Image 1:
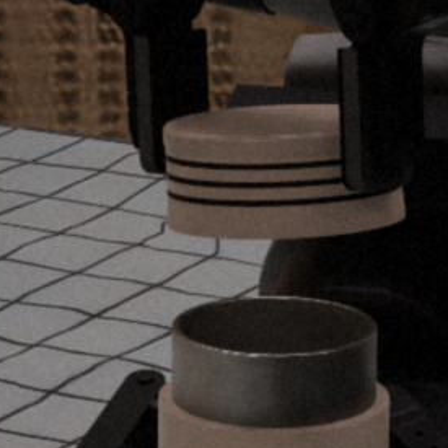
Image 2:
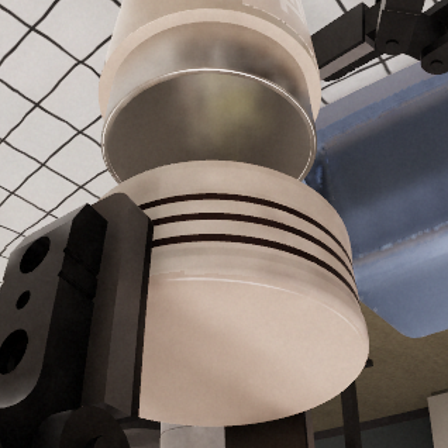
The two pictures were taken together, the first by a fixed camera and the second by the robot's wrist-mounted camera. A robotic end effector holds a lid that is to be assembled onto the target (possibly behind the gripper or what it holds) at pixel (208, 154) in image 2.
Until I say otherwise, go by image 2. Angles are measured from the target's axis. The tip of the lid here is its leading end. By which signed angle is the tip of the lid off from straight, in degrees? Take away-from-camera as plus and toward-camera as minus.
+7°

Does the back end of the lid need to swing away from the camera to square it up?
Yes

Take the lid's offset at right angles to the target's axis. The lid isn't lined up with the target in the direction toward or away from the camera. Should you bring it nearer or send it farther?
Nearer

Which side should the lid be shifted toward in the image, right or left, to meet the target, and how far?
Left, 1 mm

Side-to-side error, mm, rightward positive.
1 mm

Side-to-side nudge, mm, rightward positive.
-1 mm
